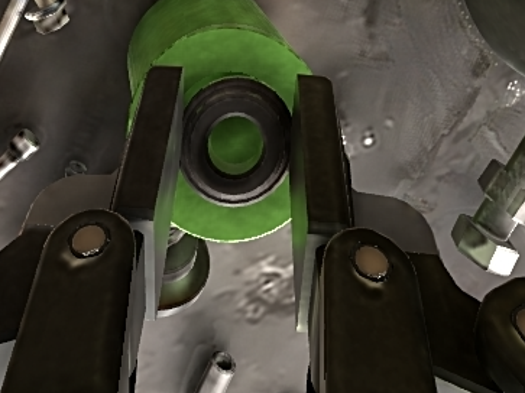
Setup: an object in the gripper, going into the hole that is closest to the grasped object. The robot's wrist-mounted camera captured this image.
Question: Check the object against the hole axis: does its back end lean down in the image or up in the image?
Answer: up
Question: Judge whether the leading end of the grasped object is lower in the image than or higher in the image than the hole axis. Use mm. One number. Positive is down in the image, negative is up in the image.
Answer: 0.0
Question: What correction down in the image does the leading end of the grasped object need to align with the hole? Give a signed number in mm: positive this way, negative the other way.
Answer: 0.0
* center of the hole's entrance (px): [228, 131]
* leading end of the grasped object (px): [235, 135]
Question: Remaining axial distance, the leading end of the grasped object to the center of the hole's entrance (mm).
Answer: Unclear when looking along the axis: about 0 to 9 mm. A look from the side would settle it.
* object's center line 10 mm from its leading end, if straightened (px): [235, 148]
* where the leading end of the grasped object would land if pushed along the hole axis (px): [235, 131]
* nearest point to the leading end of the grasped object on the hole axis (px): [227, 135]
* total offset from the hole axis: 1.7 mm
